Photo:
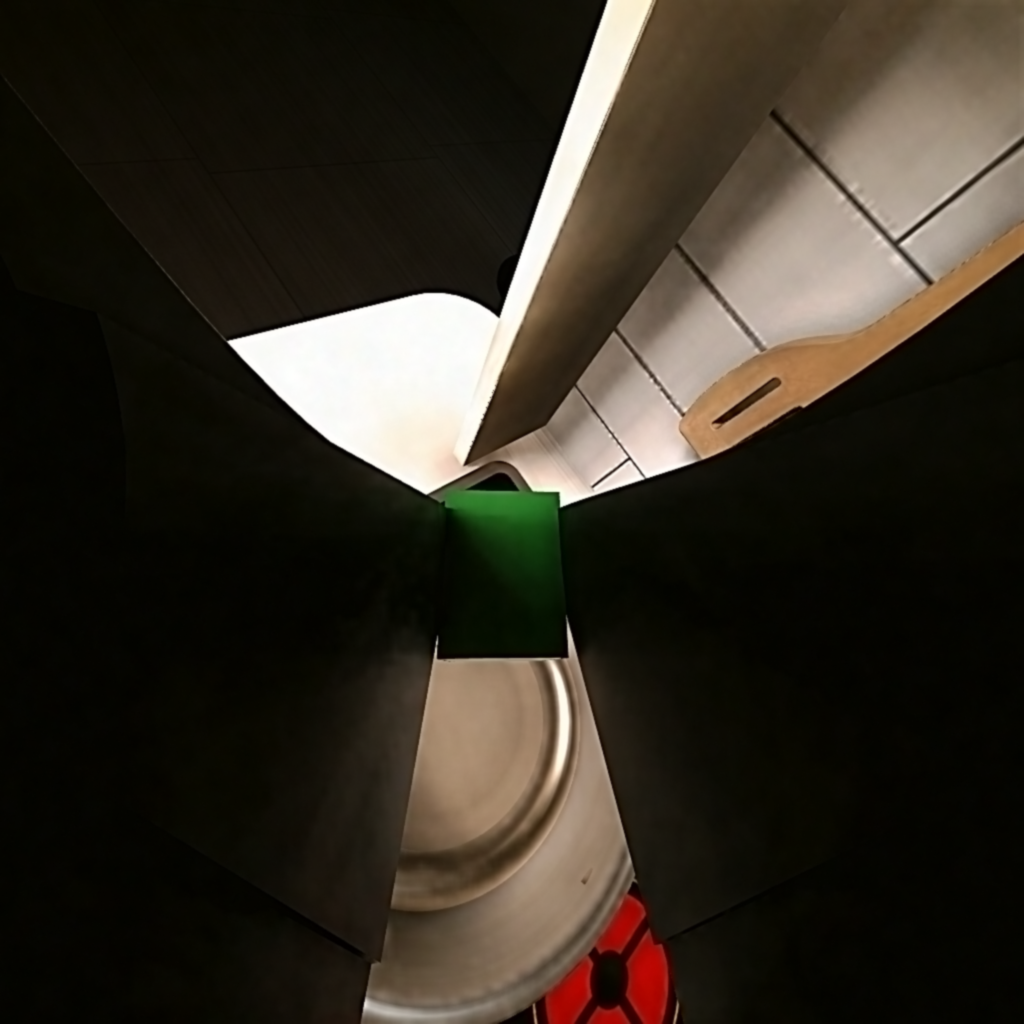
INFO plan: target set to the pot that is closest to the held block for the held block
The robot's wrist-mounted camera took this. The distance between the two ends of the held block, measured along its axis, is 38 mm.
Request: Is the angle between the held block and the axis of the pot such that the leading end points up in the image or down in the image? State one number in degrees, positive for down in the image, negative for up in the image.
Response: -1.3

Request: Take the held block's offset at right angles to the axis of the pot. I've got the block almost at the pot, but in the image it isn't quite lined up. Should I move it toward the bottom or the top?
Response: bottom

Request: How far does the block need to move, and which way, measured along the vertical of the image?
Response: 38 mm toward the bottom

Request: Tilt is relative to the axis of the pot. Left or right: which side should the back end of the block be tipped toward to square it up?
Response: Right

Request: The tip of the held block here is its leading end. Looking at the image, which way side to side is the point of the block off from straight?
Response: Right
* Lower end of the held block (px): (496, 597)
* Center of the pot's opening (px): (476, 735)
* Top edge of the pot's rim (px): (482, 542)
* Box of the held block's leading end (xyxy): [450, 538, 542, 661]
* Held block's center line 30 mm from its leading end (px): (501, 576)
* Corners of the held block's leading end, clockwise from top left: (455, 538), (538, 539), (542, 660), (450, 661)
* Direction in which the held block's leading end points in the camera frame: [-0.07, 0.35, 0.93]
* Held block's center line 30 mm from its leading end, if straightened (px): (533, 574)
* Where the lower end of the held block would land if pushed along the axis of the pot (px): (487, 602)
